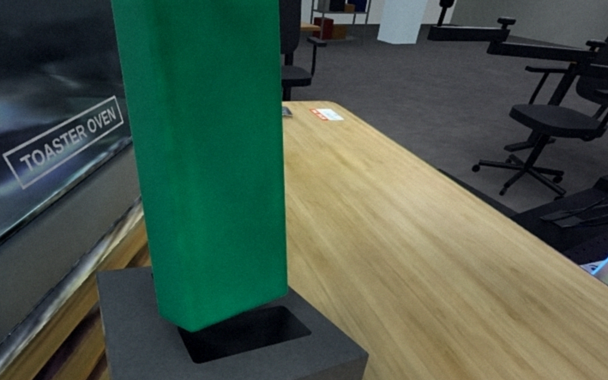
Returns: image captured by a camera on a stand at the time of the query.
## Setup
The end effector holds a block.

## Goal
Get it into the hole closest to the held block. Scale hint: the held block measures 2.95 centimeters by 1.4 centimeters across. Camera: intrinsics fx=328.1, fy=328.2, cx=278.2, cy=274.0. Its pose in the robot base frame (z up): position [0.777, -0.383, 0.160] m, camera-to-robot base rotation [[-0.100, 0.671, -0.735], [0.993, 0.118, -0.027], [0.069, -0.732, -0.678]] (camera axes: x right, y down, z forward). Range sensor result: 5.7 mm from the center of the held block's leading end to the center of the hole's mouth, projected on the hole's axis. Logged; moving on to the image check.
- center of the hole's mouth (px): (246, 330)
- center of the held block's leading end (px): (228, 305)
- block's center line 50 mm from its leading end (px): (207, 72)
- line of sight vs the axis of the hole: 55°
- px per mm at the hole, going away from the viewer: 2.3
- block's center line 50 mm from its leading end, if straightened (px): (242, 65)
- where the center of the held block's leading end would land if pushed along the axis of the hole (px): (227, 325)
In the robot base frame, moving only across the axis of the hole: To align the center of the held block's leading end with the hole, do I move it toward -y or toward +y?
+y
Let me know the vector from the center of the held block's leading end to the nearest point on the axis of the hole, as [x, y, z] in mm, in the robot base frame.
[0.9, 5.0, 0.2]
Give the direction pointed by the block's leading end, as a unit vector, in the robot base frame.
[0.43, 0.14, -0.89]
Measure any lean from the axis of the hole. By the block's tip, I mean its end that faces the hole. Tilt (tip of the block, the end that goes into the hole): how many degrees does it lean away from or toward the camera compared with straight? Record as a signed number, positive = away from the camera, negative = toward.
-9°
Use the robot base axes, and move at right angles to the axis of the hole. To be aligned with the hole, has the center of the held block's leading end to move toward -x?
no
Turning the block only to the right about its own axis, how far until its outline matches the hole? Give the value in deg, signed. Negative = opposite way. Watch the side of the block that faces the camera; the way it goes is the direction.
-16
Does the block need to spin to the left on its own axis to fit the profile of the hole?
yes
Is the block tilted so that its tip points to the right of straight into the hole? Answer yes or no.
yes
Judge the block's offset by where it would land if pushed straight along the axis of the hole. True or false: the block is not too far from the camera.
False
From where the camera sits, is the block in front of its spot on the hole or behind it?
behind
